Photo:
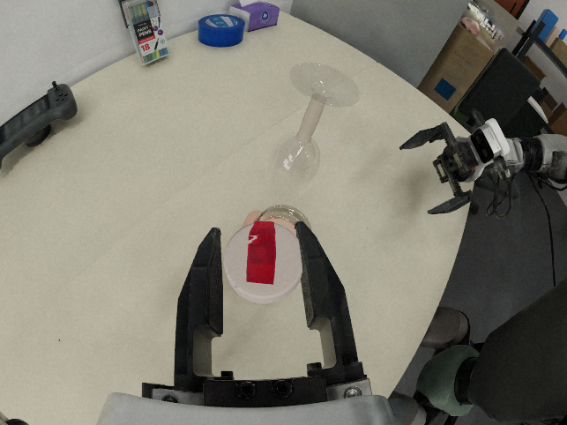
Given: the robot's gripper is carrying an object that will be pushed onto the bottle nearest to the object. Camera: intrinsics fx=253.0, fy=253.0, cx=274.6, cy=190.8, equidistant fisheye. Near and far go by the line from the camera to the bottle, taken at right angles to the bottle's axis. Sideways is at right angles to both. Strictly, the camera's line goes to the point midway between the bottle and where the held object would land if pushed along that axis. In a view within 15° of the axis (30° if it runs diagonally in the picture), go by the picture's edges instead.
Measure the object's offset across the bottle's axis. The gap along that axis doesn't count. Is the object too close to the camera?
Yes.
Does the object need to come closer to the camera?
No.
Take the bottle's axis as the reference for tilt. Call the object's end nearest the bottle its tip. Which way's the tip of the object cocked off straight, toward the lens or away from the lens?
Away
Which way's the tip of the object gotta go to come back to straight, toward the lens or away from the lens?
Toward
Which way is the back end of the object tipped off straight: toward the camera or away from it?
The back end is tipped toward the camera.
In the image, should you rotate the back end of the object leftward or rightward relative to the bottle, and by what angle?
Rightward, 8°
